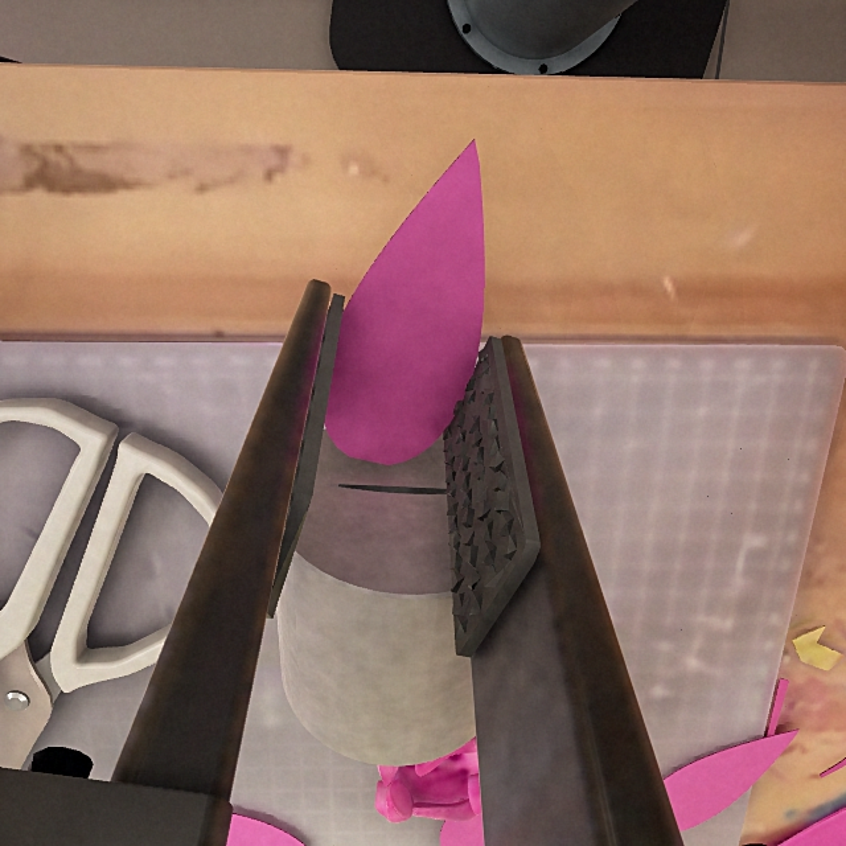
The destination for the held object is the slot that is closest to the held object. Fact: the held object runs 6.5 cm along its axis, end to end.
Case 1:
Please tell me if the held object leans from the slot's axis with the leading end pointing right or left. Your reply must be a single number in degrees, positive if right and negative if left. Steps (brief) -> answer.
Leading end at [368, 460]
50 mm back along its center line: [444, 233]
If it were straight, that would be at [377, 214]
The difference has a component of 67.6 px right
At about 6.32 px/mm, that's 67.6 / 6.32 = 10.7 mm
Its rear end leans asin(10.7 / 50) = 12° that way, so its leading end points left
=> -12
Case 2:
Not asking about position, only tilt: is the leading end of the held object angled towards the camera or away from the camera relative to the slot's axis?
Away
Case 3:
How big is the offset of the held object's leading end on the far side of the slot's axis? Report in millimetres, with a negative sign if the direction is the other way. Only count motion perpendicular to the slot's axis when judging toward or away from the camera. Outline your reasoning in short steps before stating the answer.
Leading end at [368, 460], slot at [407, 490]
Gap along the axis ≈ 2.6 mm
Pushed straight in, it lands at [368, 470]
Its miss has a component of 17.8 px away from the camera
Scale that way ≈ 3.24 px/mm
Offset = 17.8 / 3.24 = 5.5 mm
=> +5.5
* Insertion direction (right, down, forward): [-0.07, 0.81, 0.58]
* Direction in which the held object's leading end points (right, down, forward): [-0.28, 0.75, 0.60]
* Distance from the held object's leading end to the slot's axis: 9.7 mm
